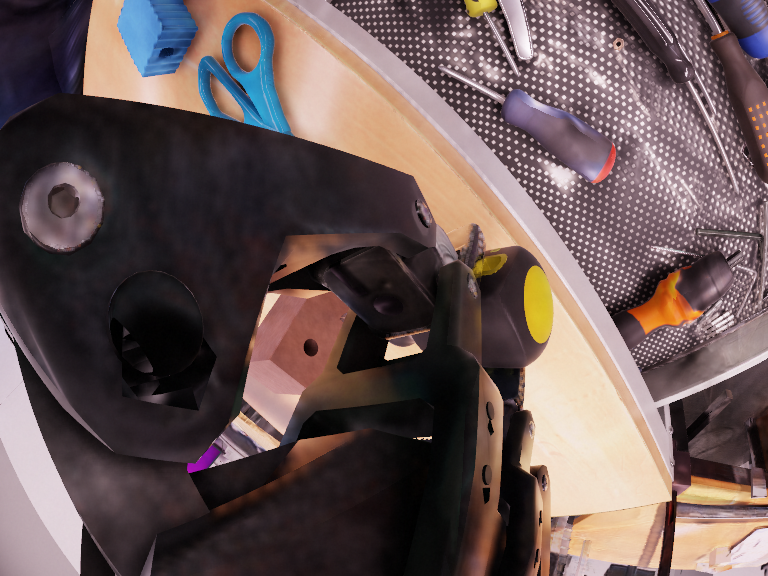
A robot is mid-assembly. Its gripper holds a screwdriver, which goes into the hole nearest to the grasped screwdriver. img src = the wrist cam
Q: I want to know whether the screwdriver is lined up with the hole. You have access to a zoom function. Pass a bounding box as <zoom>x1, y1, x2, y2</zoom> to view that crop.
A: <zoom>270, 270, 390, 390</zoom>
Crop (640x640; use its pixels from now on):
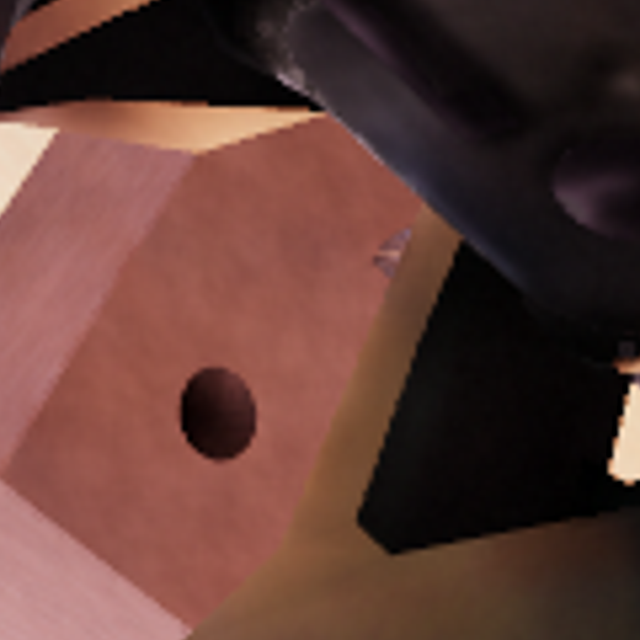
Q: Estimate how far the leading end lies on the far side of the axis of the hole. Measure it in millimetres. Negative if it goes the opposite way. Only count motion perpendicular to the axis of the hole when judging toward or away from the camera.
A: 19.1
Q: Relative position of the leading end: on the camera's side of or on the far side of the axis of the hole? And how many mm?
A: 19.1 mm to the far side
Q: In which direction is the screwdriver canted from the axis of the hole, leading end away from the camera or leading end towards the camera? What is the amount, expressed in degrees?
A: Can't tell exactly from this view: somewhere between 15° towards and 15° away. A closer look or another angle would help.
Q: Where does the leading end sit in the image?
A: [383, 259]
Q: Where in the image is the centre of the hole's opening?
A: [218, 414]
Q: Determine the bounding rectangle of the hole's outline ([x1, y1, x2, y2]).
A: [178, 366, 256, 461]
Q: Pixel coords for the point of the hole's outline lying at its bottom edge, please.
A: [228, 461]
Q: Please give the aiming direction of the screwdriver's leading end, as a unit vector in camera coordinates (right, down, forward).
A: [-0.65, 0.10, 0.75]
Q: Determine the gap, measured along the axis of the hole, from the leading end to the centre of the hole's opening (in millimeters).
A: 2.7
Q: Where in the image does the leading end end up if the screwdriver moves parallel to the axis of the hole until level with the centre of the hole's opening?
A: [364, 264]
